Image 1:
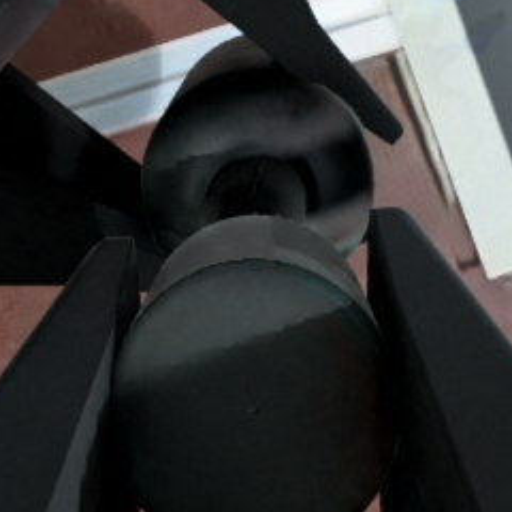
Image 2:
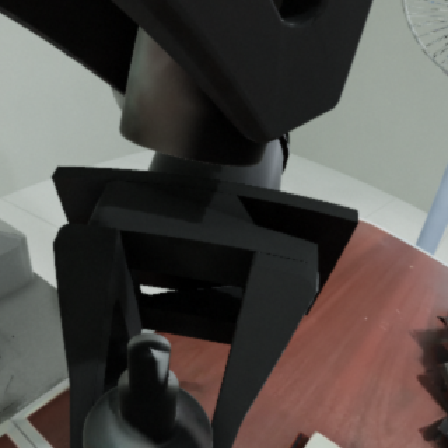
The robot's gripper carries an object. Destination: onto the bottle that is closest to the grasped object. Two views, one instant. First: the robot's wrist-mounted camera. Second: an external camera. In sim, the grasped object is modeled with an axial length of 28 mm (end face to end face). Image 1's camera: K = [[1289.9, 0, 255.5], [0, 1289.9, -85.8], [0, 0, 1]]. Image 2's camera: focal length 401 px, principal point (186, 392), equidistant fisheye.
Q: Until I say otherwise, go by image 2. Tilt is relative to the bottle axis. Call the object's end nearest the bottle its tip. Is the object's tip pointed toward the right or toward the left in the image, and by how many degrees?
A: Toward the left, 8.5°
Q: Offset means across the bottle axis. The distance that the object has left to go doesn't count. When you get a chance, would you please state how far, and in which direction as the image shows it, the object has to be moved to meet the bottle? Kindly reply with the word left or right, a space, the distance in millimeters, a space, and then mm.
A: left 5.5 mm
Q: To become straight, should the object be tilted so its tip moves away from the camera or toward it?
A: It should be tilted so its tip moves away from the camera.
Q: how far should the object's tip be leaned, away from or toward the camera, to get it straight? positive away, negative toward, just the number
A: +2.1°
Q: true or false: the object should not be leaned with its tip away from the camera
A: false
